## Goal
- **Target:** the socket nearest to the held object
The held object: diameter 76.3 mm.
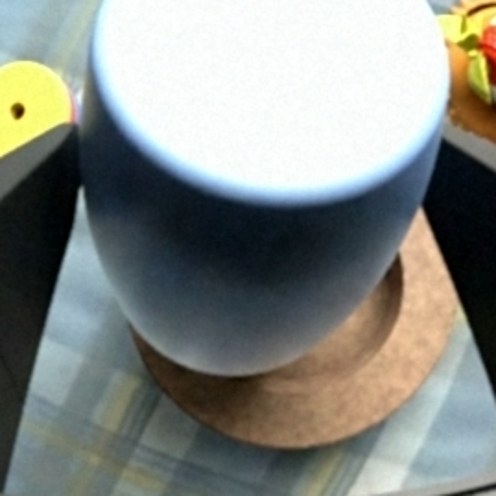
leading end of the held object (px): (233, 252)
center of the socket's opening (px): (295, 285)
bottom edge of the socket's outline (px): (294, 393)
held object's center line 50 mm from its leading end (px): (246, 188)
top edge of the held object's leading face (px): (231, 144)
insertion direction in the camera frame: [0.11, 0.24, 0.97]
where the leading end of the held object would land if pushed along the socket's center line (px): (236, 252)
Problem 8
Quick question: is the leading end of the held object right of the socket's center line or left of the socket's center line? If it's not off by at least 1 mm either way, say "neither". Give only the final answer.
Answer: left
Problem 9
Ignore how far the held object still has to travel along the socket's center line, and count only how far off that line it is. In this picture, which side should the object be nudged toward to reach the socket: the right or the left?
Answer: It should be nudged toward the right.
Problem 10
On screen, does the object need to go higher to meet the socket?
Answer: No
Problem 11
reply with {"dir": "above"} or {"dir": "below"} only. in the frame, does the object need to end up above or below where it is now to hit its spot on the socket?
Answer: {"dir": "below"}
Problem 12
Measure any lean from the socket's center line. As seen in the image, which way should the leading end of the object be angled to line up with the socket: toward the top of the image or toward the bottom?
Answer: top
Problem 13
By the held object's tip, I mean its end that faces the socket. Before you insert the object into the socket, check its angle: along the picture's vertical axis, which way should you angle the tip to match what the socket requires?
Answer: Up
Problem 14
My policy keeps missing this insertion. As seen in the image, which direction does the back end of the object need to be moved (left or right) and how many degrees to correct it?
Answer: Left, 6 degrees
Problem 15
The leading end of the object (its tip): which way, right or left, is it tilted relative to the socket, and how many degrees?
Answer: Left, 6°
